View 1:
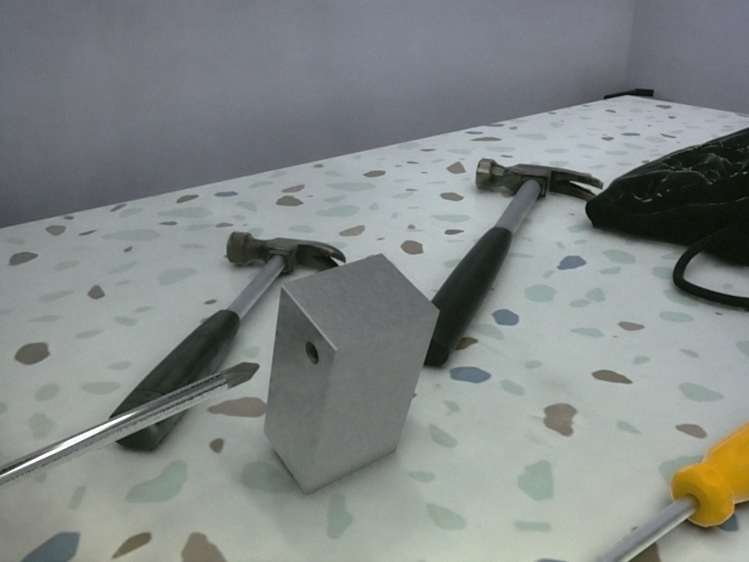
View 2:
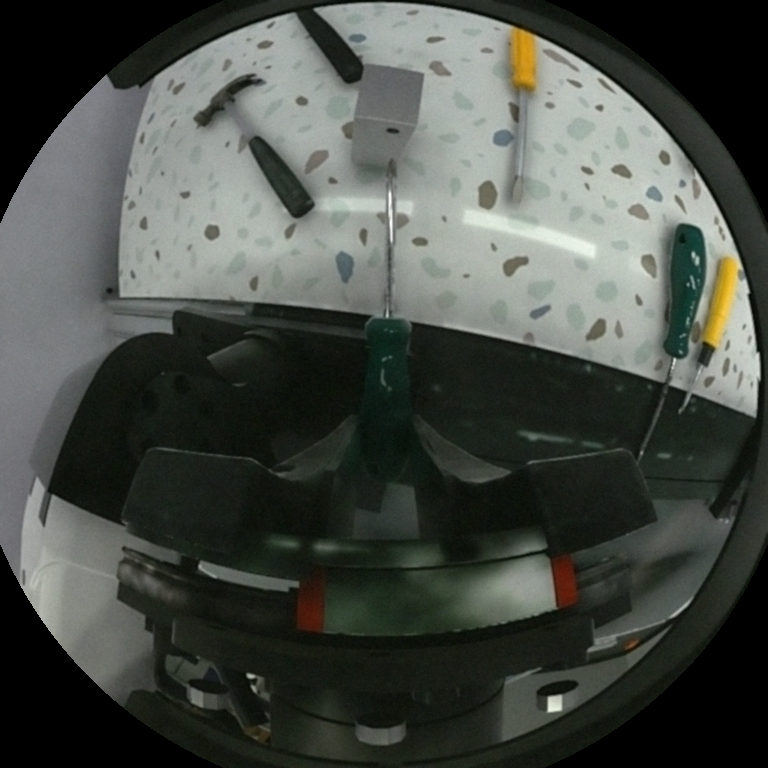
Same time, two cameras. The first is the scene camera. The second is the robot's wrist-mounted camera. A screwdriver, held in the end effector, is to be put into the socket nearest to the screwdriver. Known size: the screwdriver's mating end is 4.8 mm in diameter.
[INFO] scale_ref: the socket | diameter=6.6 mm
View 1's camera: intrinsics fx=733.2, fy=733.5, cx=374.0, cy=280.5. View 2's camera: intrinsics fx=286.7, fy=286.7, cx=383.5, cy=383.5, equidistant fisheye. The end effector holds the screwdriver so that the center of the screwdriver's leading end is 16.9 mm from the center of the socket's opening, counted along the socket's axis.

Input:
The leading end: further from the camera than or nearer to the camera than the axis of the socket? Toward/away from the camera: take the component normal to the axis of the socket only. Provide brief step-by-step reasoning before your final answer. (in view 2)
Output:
View 2: leading end at (392, 158), socket at (392, 130)
View 1: leading end at (258, 365), socket at (311, 352)
Let g be the gap along the axis, d the offset away from view 2's camera, and s the offset to the right in view 2
s ≈ 1.4 mm
In view 2 it looks 13.1 mm out along the axis: 0.89 g + 0.46 d = 13.1
In view 1 it looks -1.7 mm across the axis (down is positive): 0.68 d + 0.73 s = -1.7
Solving: g = 16.8 mm, d = -4.0 mm
Answer: nearer
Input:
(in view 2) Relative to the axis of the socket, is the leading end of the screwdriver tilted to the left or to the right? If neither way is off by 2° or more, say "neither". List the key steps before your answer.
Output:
Leading end at (392, 158)
50 mm back along its center line: (389, 263)
If it were straight, that would be at (377, 263)
The difference has a component of 11.8 px to the right
At about 2.31 px/mm, that's 11.8 / 2.31 = 5.1 mm
Its tail end leans asin(5.1 / 50) = 6° that way, so its leading end points to the left
Answer: left
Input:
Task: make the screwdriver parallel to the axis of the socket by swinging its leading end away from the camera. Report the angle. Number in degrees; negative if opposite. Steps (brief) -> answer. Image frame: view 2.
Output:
If it were straight, the screwdriver would be seen about 68° from end-on
It's seen about 66° from end-on
Its tail end leans 68 - 66 = 2° nearer to the camera, so its leading end points further from the camera
Answer: -2
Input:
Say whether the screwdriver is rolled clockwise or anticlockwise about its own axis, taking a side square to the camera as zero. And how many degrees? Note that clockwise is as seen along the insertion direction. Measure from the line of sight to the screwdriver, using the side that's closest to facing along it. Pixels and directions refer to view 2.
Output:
Hard to tell from this view: probably between 15° clockwise and 28° anticlockwise. A closer look or another angle would help.
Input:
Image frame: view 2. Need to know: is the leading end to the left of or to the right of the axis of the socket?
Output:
right
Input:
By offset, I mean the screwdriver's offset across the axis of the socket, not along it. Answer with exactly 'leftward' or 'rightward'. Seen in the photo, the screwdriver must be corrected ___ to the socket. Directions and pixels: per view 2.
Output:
leftward
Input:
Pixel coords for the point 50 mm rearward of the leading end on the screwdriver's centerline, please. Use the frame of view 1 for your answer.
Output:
(57, 454)
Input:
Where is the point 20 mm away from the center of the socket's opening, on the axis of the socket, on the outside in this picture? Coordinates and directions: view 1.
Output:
(244, 378)
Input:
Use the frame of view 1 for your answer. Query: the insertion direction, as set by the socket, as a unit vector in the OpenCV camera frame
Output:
[0.80, -0.27, 0.54]
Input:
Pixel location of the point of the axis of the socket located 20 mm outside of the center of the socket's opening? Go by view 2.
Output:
(387, 166)
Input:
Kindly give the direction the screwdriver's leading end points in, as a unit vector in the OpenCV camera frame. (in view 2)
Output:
[0.02, -0.93, -0.37]
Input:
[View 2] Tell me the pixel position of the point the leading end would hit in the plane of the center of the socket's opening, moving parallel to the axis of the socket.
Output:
(396, 127)
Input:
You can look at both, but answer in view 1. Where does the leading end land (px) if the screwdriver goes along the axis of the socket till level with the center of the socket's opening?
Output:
(315, 344)
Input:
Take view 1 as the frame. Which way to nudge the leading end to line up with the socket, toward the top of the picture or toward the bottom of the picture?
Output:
down
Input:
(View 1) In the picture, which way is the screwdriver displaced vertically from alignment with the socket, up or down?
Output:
Up
